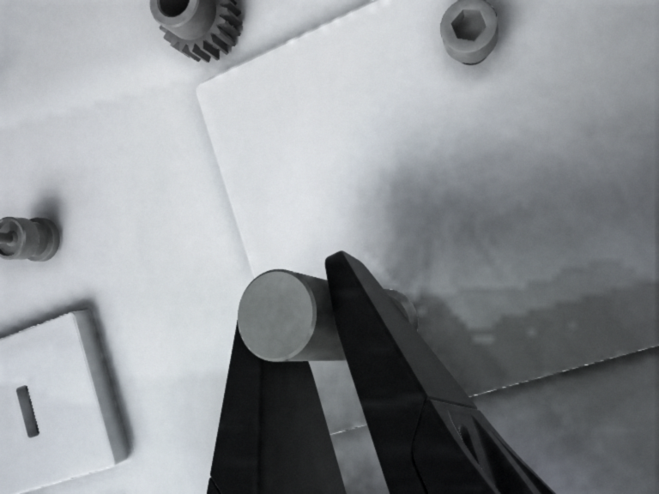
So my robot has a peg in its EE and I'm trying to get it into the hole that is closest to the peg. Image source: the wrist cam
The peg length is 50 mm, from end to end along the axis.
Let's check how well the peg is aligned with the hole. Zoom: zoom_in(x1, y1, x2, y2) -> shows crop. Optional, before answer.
zoom_in(240, 220, 460, 440)
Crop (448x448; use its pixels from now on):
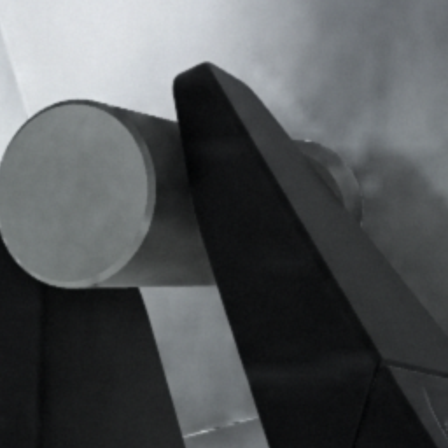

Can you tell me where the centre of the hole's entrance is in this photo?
(296,206)

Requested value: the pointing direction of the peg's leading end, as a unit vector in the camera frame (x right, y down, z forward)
[0.44, 0.16, 0.88]

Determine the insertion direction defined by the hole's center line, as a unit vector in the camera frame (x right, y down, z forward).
[0.29, 0.02, 0.96]

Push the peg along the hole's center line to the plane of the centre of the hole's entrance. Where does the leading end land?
(295,211)

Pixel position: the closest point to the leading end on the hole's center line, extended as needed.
(284,212)

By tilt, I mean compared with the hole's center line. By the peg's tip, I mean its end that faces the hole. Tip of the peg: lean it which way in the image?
Left

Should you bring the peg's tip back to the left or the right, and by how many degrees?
The left, 10°

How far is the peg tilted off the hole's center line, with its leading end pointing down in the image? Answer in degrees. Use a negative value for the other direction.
8

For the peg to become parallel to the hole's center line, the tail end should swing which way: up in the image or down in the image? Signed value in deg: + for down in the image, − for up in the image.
8

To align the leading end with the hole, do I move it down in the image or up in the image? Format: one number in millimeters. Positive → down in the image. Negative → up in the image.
-0.6
